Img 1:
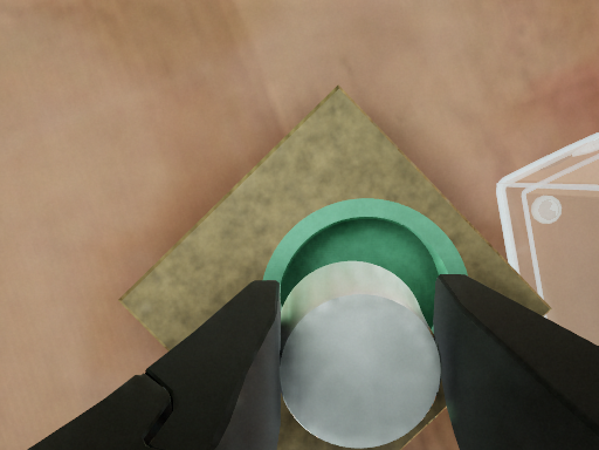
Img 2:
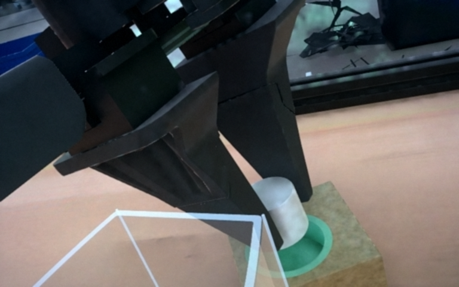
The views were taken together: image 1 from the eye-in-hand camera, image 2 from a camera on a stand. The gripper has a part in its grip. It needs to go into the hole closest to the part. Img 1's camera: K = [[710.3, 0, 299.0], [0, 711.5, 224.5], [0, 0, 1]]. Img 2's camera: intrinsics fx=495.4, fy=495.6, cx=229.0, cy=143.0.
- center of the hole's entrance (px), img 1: x=365, y=304
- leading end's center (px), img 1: x=350, y=331
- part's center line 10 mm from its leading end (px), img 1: x=355, y=352
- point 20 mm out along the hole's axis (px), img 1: x=378, y=330
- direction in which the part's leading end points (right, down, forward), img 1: [0.00, -0.15, 0.99]
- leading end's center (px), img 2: x=280, y=229
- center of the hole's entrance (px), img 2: x=287, y=243
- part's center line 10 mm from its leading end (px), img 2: x=272, y=210
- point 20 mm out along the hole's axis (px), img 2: x=275, y=204
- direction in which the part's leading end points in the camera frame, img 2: [0.36, 0.82, 0.44]
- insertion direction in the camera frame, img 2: [0.29, 0.82, 0.49]
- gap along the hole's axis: 3.9 mm
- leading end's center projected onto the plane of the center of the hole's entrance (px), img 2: x=282, y=237
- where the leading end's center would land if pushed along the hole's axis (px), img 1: x=349, y=326

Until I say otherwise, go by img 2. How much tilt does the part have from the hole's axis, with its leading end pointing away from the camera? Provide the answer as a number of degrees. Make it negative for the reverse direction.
-3

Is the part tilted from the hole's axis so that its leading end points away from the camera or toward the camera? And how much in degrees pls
3° toward

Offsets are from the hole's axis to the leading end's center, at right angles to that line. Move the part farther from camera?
No

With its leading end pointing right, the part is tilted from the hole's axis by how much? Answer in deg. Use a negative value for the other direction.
4

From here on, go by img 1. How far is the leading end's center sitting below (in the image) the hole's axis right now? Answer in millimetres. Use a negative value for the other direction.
3.7
